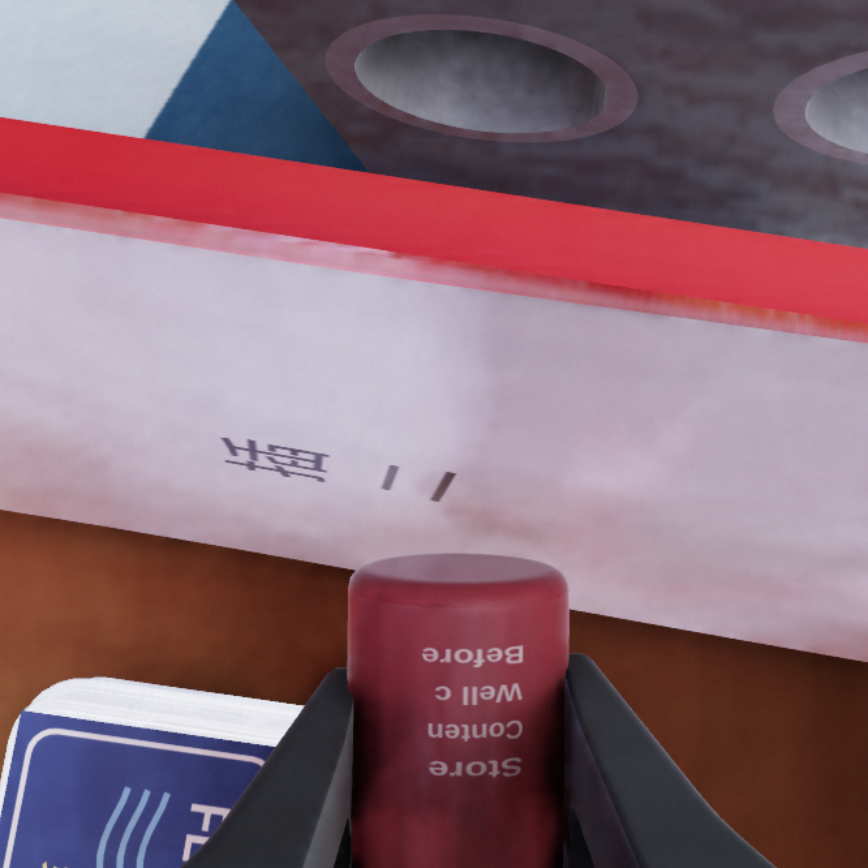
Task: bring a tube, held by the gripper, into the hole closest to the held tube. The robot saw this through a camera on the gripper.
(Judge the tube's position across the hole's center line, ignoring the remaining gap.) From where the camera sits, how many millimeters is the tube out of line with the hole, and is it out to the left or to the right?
4 mm, to the right

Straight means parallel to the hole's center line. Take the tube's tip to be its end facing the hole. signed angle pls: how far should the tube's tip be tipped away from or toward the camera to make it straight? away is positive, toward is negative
+6°

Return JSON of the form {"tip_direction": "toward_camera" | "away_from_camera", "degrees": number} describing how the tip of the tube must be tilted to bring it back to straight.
{"tip_direction": "away_from_camera", "degrees": 6}

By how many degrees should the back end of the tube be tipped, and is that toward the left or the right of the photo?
7°, toward the left.

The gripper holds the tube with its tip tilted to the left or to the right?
The tip is tilted to the left.

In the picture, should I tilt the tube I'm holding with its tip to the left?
No
